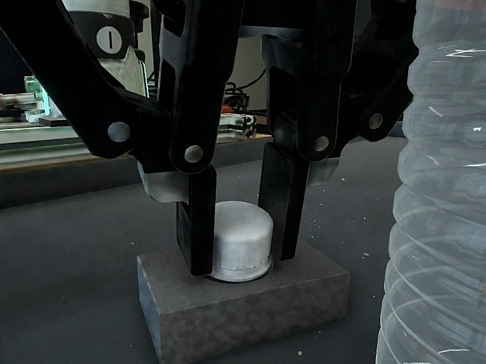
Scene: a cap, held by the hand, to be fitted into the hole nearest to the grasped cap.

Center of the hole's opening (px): (233, 263)
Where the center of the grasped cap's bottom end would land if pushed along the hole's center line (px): (233, 264)
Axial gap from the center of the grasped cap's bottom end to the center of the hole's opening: 3 mm
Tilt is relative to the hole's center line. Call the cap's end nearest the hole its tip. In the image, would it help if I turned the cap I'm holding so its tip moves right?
Yes
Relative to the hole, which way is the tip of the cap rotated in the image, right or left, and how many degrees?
Left, 3.9 degrees
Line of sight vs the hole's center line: 63.4°
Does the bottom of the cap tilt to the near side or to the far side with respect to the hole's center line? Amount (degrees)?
Far side, 11.7°
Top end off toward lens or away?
toward
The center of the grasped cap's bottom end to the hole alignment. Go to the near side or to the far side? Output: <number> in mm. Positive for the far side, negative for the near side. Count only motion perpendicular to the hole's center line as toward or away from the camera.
1
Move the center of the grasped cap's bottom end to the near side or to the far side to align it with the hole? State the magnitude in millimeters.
Far side, 1 mm
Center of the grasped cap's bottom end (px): (233, 257)
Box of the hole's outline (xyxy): [194, 247, 273, 283]
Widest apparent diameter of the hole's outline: 79 px
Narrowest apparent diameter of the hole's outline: 36 px
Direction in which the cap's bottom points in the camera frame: [-0.08, 0.89, 0.44]
